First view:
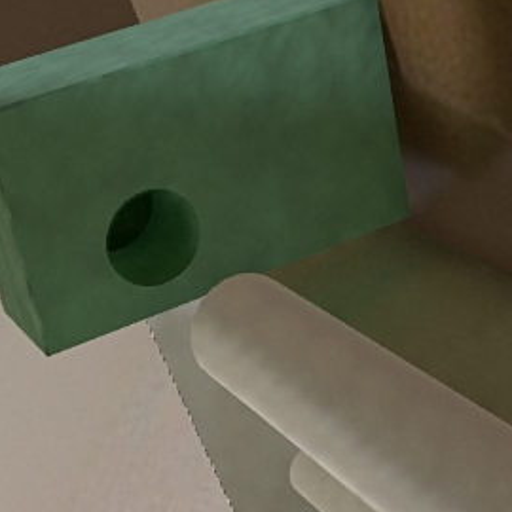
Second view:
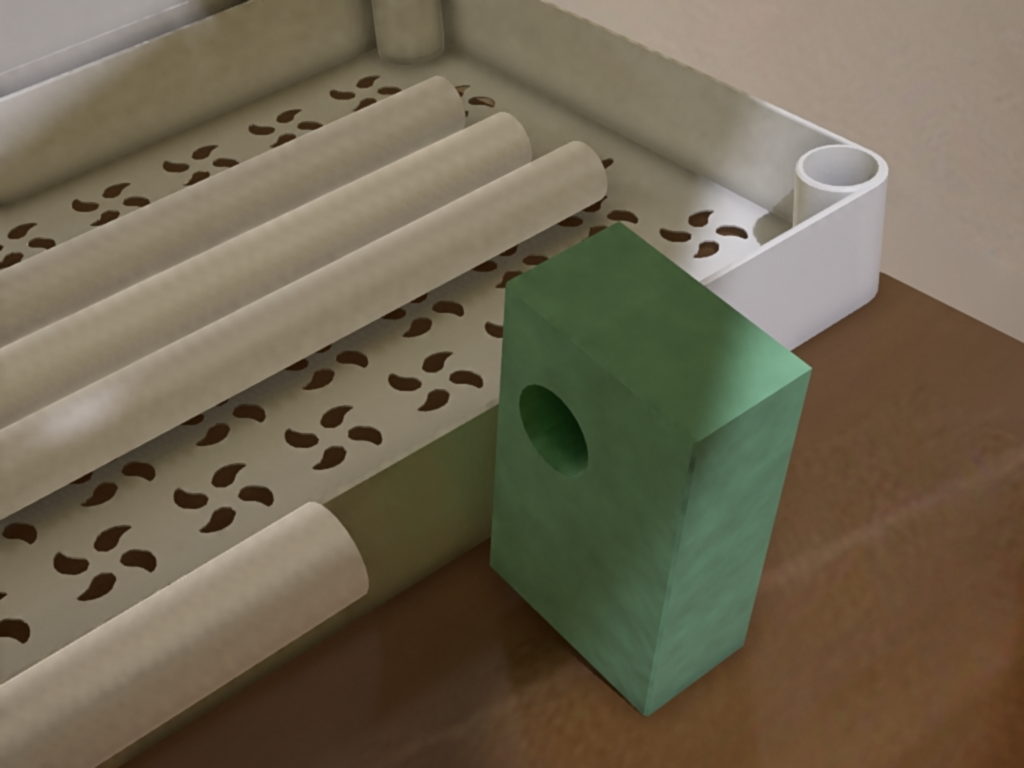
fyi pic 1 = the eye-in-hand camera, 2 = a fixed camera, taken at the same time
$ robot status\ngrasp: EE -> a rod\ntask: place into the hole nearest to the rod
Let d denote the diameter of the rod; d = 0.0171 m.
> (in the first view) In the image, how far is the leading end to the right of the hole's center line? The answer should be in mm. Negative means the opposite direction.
-5.4

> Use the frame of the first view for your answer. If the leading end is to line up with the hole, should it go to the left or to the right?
Right

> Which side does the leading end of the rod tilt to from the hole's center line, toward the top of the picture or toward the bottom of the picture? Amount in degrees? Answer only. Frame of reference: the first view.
0 degrees

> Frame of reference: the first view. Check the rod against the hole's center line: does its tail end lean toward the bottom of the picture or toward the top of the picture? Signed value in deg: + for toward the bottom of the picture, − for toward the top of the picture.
0
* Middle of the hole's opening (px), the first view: [153, 238]
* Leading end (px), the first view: [242, 327]
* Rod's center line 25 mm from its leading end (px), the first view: [325, 386]
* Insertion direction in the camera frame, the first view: [-0.45, -0.30, 0.84]
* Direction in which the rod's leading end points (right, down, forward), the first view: [-0.46, -0.29, 0.84]
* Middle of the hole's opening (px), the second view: [553, 431]
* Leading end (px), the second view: [335, 549]
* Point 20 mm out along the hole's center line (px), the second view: [464, 485]
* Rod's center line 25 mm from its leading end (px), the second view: [202, 631]
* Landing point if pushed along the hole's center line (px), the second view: [559, 414]
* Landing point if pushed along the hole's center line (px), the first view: [125, 241]
